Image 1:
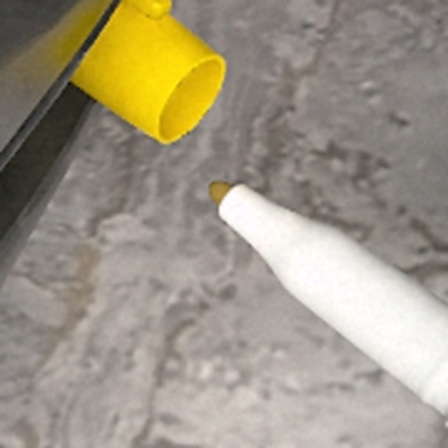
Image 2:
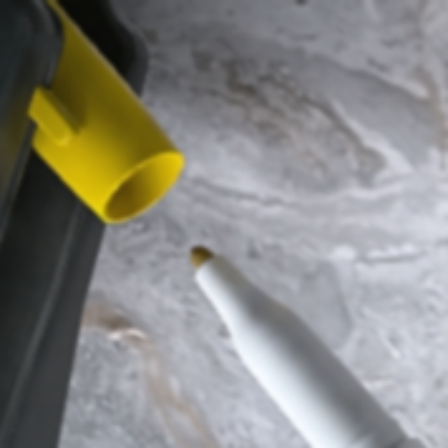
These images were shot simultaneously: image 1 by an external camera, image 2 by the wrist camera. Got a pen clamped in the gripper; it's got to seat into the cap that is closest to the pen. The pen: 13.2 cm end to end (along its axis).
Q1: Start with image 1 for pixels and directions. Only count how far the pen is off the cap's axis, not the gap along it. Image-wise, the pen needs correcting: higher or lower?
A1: Higher
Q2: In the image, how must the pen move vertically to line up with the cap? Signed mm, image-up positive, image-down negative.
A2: +6 mm
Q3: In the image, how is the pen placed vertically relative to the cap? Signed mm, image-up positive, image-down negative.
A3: -6 mm
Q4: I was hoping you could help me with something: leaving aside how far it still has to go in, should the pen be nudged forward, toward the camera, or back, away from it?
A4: forward
